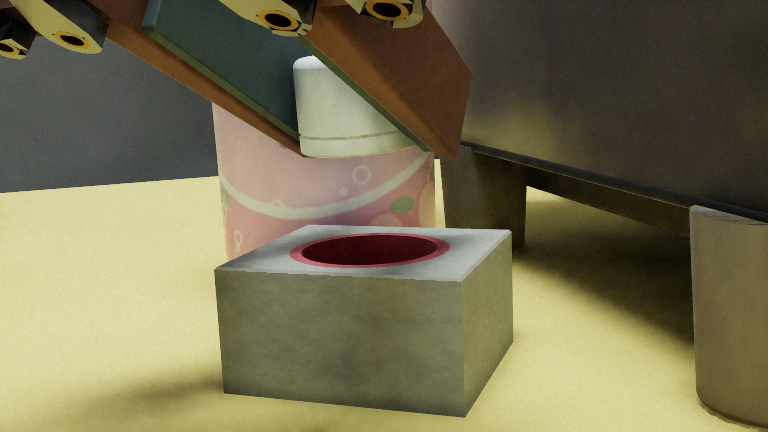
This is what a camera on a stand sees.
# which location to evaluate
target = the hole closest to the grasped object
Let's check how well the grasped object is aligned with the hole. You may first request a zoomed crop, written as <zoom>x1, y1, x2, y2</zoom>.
<zoom>250, 50, 510, 310</zoom>
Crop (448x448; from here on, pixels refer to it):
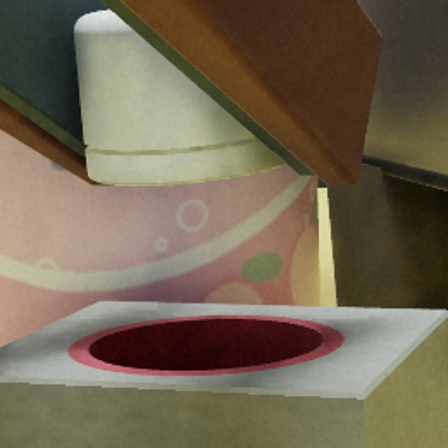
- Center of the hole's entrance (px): (206,342)
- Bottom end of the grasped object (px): (192,166)
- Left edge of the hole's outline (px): (88,348)
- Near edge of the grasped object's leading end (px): (193,183)
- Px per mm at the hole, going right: 7.7
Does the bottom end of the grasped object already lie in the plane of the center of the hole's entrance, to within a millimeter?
No
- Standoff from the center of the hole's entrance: 23.3 mm
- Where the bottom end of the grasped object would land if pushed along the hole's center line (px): (200,345)
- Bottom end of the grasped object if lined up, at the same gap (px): (197,164)
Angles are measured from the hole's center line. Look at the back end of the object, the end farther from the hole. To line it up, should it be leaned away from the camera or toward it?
Away
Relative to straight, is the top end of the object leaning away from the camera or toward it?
It leans 3 degrees toward the camera.
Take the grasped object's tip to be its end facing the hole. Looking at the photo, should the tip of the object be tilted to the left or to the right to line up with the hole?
To the left.
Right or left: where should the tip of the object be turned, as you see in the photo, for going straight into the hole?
left
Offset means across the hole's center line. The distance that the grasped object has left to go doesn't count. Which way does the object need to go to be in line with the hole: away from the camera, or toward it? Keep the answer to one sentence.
It needs to go away from the camera.
